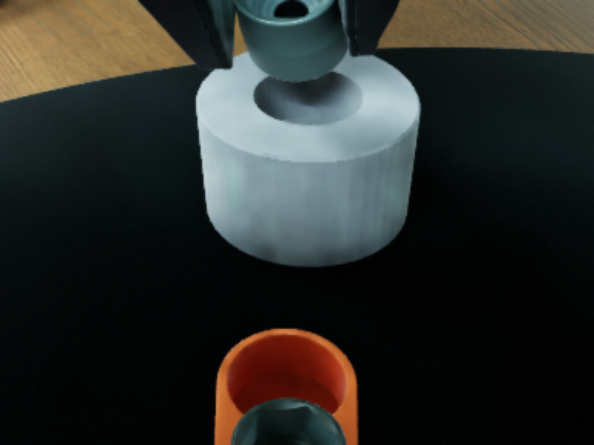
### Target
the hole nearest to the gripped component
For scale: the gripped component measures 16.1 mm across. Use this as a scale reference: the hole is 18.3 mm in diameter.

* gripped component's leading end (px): (298, 42)
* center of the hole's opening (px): (308, 95)
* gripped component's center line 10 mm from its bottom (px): (291, 12)
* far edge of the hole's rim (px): (308, 67)
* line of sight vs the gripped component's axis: 29.7°
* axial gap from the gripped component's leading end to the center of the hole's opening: 11.6 mm
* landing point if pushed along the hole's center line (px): (298, 97)
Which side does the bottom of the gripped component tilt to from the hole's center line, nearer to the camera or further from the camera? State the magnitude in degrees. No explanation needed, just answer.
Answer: further, 29.8°
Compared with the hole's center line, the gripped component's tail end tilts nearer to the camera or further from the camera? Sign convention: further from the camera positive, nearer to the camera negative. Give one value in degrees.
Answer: -29.8
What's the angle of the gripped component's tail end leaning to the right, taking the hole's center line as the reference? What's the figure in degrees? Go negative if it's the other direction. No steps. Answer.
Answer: -5.7
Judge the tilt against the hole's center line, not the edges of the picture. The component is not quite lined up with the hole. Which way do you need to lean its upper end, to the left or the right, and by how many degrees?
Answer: To the right, 5.7°
